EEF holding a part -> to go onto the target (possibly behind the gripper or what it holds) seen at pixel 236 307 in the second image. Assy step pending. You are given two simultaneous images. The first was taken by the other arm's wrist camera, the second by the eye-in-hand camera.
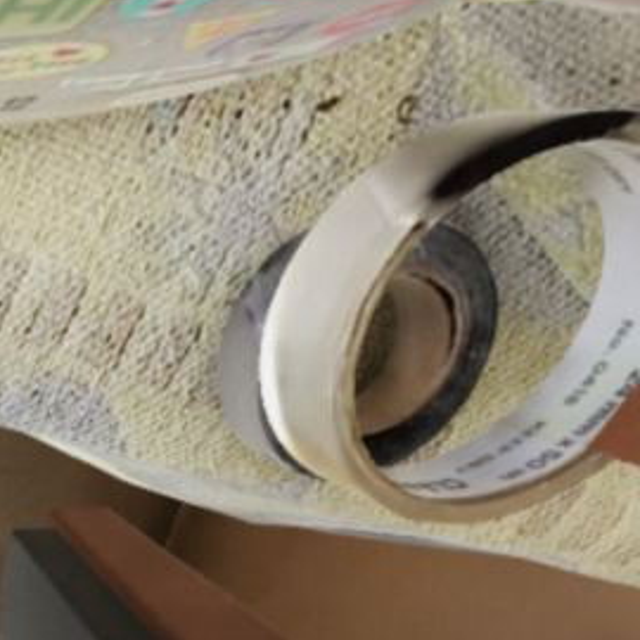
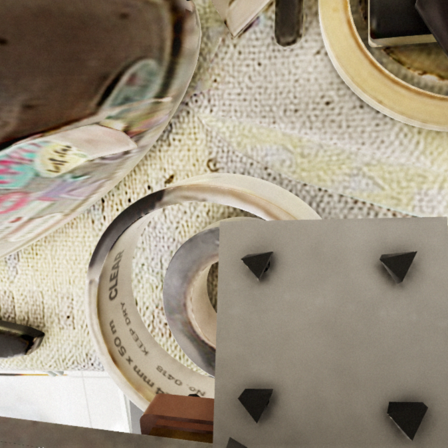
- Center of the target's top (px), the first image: (377, 357)
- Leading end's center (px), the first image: (439, 314)
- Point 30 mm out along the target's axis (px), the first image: (469, 375)
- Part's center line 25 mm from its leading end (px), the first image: (524, 332)
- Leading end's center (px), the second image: (225, 286)
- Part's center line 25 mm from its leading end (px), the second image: (208, 312)
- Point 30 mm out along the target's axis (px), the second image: (216, 336)
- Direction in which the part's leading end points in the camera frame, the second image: [0.27, -0.18, 0.95]
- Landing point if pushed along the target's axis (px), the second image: (232, 278)
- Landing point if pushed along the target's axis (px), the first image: (403, 309)
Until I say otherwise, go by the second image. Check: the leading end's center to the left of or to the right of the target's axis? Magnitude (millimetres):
Left, 1.4 mm
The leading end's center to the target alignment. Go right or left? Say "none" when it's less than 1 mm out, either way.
Right
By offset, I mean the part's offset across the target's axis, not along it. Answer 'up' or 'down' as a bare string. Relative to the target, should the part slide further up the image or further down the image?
down
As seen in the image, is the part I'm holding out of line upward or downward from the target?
upward
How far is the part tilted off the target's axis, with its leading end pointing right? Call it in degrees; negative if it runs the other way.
-1
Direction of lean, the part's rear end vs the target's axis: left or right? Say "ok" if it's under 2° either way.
ok
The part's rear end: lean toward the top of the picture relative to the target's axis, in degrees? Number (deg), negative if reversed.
-3
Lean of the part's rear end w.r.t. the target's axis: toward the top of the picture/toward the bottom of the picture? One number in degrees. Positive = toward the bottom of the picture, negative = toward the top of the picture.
3
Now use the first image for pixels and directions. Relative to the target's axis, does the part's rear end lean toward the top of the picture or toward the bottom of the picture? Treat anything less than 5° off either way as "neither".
neither
